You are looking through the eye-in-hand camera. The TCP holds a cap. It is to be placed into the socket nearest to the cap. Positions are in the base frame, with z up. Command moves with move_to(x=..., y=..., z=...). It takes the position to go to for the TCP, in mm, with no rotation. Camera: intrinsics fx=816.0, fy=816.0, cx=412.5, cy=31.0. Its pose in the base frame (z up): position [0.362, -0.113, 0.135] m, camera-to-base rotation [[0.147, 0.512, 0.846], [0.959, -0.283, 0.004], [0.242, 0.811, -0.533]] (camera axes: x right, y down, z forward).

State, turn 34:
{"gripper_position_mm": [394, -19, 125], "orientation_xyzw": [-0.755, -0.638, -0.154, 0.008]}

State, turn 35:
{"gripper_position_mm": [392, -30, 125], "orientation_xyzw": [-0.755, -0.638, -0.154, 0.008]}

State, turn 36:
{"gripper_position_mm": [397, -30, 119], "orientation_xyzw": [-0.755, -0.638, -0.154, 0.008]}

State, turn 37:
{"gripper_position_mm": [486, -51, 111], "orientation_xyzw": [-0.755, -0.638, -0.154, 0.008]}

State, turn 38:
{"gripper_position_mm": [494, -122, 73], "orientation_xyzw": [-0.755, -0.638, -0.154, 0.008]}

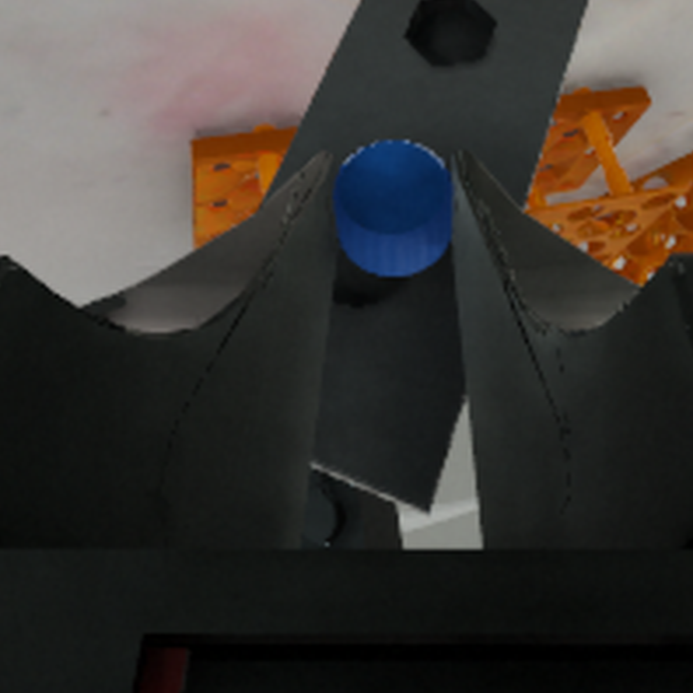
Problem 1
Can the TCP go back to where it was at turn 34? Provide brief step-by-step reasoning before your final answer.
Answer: Now at [494, -122, 73]
Move by [-100, 103, 52]
x: 494 - 100 = 394
y: -122 + 103 = -19
z: 73 + 52 = 125
So: move_to(x=394, y=-19, z=125)
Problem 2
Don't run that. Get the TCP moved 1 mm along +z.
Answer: move_to(x=494, y=-122, z=74)
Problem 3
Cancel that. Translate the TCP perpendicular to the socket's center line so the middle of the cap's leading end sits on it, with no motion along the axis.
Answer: move_to(x=493, y=-129, z=68)
